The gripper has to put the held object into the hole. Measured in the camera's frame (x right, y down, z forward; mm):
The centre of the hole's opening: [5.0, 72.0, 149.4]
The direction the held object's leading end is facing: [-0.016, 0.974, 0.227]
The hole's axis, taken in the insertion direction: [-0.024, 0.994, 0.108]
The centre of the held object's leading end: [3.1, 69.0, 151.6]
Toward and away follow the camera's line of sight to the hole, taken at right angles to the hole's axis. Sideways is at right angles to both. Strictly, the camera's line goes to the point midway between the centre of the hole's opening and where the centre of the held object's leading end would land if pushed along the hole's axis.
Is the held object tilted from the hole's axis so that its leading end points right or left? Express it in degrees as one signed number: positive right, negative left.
0
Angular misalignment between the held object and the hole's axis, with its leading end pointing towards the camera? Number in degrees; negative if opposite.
-7
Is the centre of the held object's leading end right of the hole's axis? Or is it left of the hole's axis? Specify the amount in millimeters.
Left, 2.1 mm
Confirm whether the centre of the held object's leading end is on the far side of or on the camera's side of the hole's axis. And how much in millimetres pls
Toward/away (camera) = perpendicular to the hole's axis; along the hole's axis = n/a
Far side, 2.4 mm
